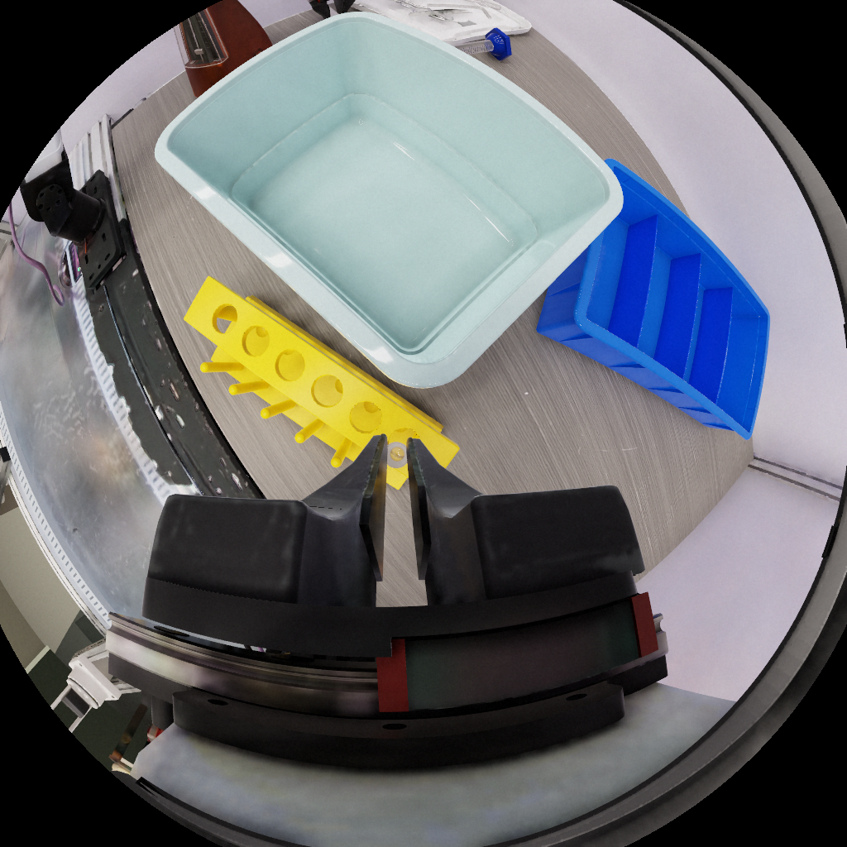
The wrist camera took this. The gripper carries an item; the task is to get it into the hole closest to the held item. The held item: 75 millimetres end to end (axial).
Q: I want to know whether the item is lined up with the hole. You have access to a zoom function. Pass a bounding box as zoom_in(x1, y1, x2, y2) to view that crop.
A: zoom_in(350, 400, 450, 500)
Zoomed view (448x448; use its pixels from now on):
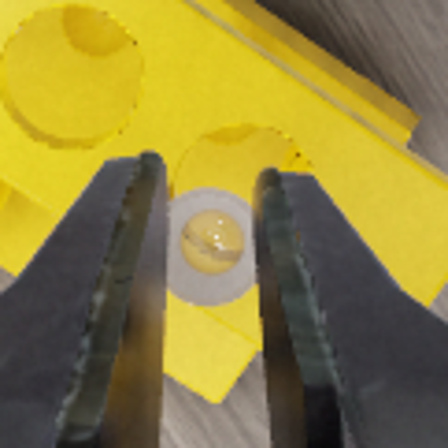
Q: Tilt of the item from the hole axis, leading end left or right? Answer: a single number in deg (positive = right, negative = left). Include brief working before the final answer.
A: Leading end at (212, 241)
50 mm back along its center line: (210, 244)
If it were straight, that would be at (222, 351)
The difference has a component of 10.0 px left
At about 8.4 px/mm, that's 10.0 / 8.4 = 1.2 mm
Its tail end leans asin(1.2 / 50) = 1° that way, so its leading end points right
Final answer: 1
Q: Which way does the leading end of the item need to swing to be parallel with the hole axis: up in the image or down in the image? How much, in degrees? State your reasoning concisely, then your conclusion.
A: Leading end at (212, 241)
50 mm back along its center line: (210, 244)
If it were straight, that would be at (222, 351)
The difference has a component of 102.7 px up in the image
At about 8.07 px/mm, that's 102.7 / 8.07 = 12.7 mm
Its tail end leans asin(12.7 / 50) = 15° that way, so its leading end points down in the image
Final answer: 15° up
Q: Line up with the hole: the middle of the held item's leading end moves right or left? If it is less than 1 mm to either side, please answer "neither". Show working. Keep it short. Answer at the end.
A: Leading end at (212, 241), hole at (244, 195)
Gap along the axis ≈ 1.8 mm
Pushed straight in, it lands at (212, 238)
Its miss has a component of 32.7 px left
Scale that way ≈ 6.5 px/mm
Offset = 32.7 / 6.5 = 5.0 mm
Final answer: right
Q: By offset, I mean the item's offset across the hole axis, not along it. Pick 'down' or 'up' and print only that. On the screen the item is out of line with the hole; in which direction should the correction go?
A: up
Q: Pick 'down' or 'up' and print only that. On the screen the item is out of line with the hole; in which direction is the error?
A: down
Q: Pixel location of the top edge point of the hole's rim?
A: (243, 124)
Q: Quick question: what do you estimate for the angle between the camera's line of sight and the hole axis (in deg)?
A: 14
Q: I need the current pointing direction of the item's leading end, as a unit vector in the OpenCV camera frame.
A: [-0.07, 0.09, 0.99]
